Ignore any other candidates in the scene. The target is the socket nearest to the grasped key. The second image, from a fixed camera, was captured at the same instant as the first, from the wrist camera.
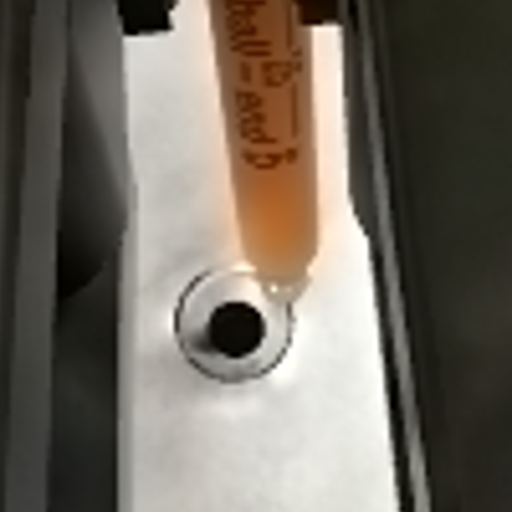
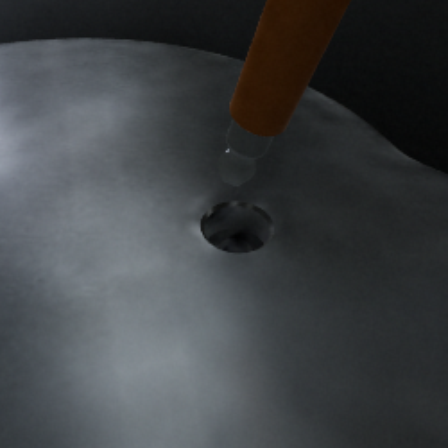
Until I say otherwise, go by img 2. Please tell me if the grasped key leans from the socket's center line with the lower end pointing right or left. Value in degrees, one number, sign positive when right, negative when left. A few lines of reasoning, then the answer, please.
Lower end at x=232, y=175
10 mm back along its center line: x=254, y=123
If it were straight, that would be at x=236, y=114
The difference has a component of 18.7 px right
At about 7.77 px/mm, that's 18.7 / 7.77 = 2.4 mm
Its upper end leans asin(2.4 / 10) = 14° that way, so its lower end points left
Answer: -14
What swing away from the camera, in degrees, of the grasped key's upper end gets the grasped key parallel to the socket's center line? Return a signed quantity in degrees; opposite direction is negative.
7
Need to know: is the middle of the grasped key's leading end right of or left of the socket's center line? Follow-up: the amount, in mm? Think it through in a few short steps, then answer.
Lower end at x=232, y=175, socket at x=237, y=226
Gap along the axis ≈ 15.7 mm
Pushed straight in, it lands at x=227, y=248
Its miss has a component of 8.0 px left
Scale that way ≈ 5.74 px/mm
Offset = 8.0 / 5.74 = 1.4 mm
Answer: Left, 1.4 mm
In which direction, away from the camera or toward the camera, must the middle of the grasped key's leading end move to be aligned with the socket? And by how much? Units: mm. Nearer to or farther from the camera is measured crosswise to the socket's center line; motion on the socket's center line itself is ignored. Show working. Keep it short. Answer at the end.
Lower end at x=232, y=175, socket at x=237, y=226
Gap along the axis ≈ 15.7 mm
Pushed straight in, it lands at x=227, y=248
Its miss has a component of 23.0 px toward the camera
Scale that way ≈ 4.14 px/mm
Offset = 23.0 / 4.14 = 5.6 mm
Answer: Away, 5.6 mm
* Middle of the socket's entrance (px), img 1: x=234, y=322
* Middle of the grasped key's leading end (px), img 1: x=284, y=286
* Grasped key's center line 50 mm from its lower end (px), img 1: x=260, y=33
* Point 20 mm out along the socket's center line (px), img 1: x=229, y=301
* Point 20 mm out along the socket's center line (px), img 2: x=245, y=129
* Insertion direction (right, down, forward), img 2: [-0.03, 0.67, 0.74]
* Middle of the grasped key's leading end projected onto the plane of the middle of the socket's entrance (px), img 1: x=284, y=304
